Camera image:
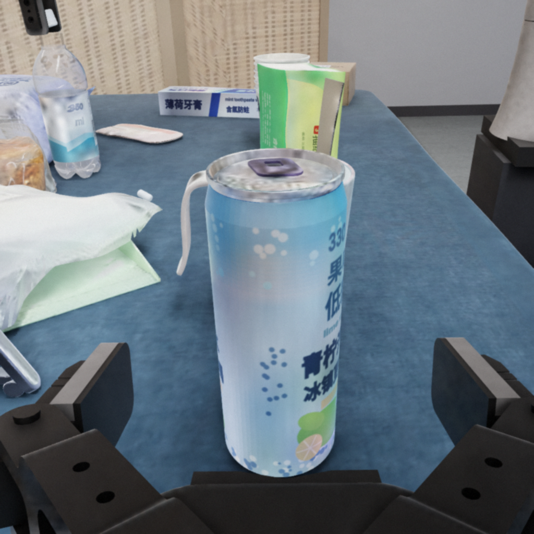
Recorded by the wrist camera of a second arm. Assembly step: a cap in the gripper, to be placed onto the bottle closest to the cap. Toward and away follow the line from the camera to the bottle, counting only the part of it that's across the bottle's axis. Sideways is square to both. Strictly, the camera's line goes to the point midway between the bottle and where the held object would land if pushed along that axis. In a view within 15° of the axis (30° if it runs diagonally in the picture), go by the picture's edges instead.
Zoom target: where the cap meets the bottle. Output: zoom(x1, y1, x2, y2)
zoom(0, 0, 100, 100)
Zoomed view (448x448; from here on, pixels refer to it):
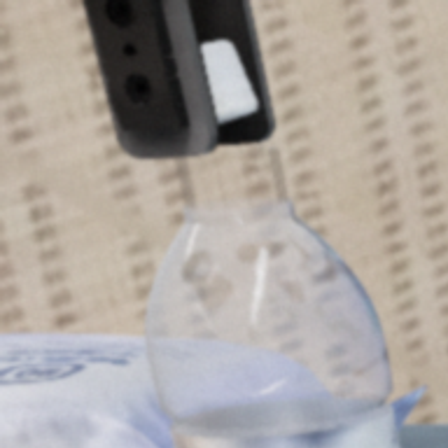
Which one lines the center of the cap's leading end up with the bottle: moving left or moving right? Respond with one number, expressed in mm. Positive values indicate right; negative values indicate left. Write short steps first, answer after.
Lower end at (198, 128), bottle at (226, 149)
Gap along the axis ≈ 5.8 mm
Pushed straight on, it lands at (204, 154)
Its miss has a component of 23.4 px left
Scale that way ≈ 4.33 px/mm
Offset = 23.4 / 4.33 = 5.4 mm
Answer: 5.4
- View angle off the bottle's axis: 86°
